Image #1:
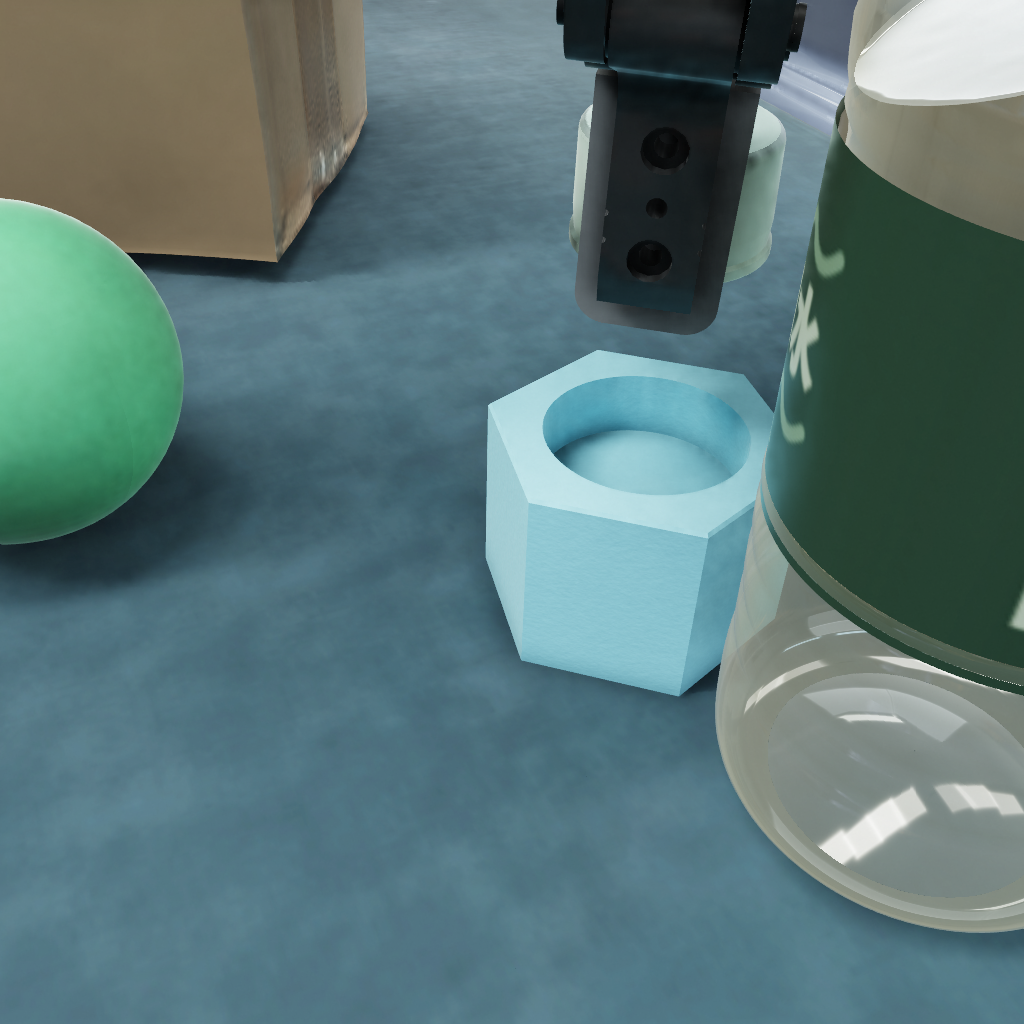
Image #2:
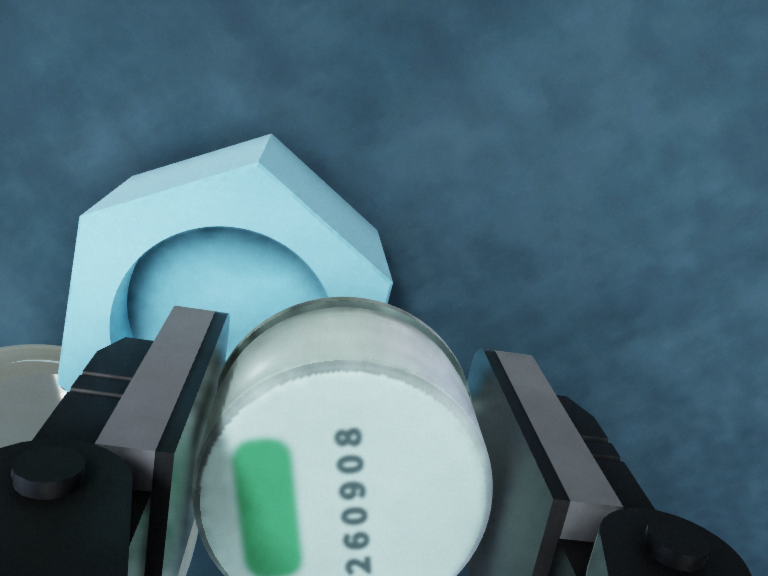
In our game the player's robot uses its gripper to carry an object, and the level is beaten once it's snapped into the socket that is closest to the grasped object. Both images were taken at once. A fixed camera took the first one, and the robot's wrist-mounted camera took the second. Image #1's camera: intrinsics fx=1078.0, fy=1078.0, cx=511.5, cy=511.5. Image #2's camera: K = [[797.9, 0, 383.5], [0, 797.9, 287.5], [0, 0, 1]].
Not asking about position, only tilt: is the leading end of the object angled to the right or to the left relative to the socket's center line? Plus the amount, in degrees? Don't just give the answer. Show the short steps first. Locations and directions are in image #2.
Leading end at (342, 418)
20 mm back along its center line: (344, 503)
If it were straight, that would be at (347, 504)
The difference has a component of 3.7 px to the left
At about 9.32 px/mm, that's 3.7 / 9.32 = 0.4 mm
Its rear end leans asin(0.4 / 20) = 1° that way, so its leading end points to the right
Answer: Right, 1°
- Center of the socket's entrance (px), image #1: (646, 431)
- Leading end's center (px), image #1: (668, 239)
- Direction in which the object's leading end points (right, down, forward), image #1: [-0.02, 0.77, 0.64]
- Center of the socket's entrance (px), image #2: (223, 334)
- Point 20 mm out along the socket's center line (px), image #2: (207, 387)
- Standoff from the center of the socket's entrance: 26.7 mm
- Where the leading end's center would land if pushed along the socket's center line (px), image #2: (337, 343)
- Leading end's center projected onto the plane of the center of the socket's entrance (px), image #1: (651, 375)
